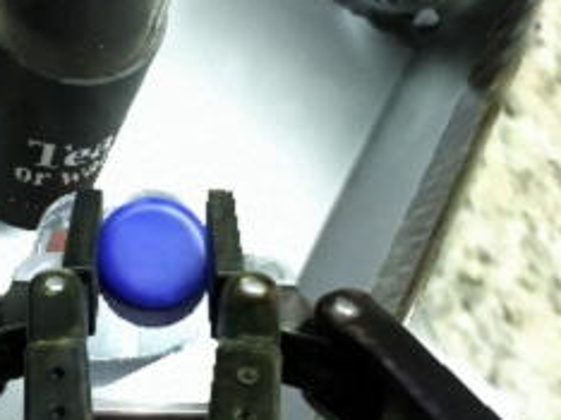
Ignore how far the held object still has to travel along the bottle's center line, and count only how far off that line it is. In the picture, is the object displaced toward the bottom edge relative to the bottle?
Yes
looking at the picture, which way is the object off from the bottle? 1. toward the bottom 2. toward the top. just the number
1
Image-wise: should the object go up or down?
Up
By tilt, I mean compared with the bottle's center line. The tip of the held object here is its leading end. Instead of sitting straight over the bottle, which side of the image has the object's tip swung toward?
Right
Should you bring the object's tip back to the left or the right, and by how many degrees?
The left, 14°
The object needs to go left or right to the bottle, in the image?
Right
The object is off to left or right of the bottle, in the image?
Left
